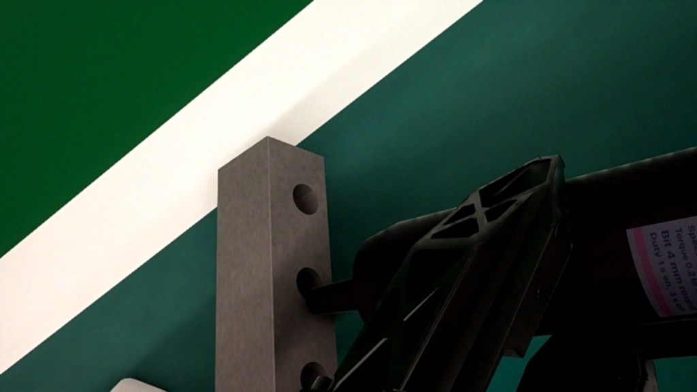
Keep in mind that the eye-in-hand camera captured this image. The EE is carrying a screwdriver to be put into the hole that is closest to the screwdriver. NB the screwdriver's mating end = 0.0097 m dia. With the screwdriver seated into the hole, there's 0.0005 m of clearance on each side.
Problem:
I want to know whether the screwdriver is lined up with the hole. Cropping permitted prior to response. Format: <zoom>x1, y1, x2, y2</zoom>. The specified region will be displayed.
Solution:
<zoom>260, 250, 390, 380</zoom>
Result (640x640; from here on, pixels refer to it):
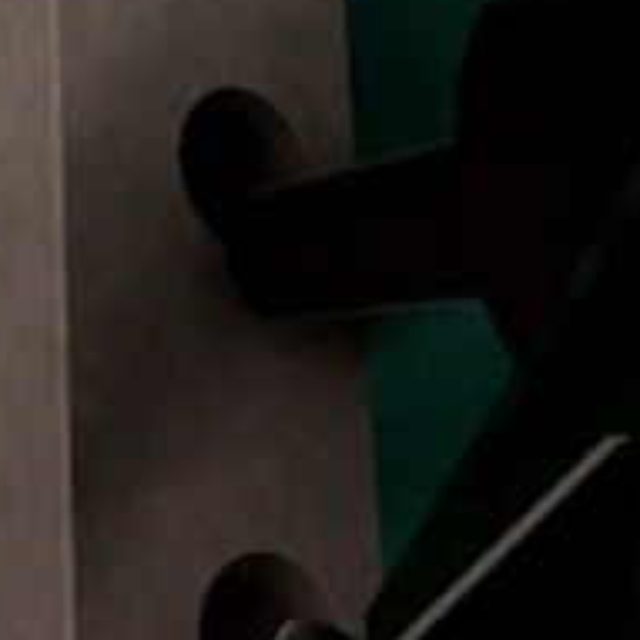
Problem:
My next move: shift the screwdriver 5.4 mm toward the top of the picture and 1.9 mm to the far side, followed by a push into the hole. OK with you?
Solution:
No. Swing the screwdriver's tail end 8° toward the top of the picture and 3° to the near side, pivoting on its leading end. Then make that move, and push it straight in.
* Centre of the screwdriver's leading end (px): (271, 255)
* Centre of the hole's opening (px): (246, 170)
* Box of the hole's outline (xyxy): [178, 87, 311, 255]
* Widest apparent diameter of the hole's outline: 174 px
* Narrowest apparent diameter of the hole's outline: 124 px
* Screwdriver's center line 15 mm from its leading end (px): (460, 221)
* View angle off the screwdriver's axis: 48°
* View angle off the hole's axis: 44°
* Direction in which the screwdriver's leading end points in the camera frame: [-0.77, 0.23, 0.60]
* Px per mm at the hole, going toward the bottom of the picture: 16.2
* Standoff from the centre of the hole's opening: 1.4 mm
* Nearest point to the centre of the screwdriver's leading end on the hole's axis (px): (260, 164)
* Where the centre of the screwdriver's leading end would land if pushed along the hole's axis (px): (256, 261)
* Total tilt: 9°
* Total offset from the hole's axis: 5.7 mm
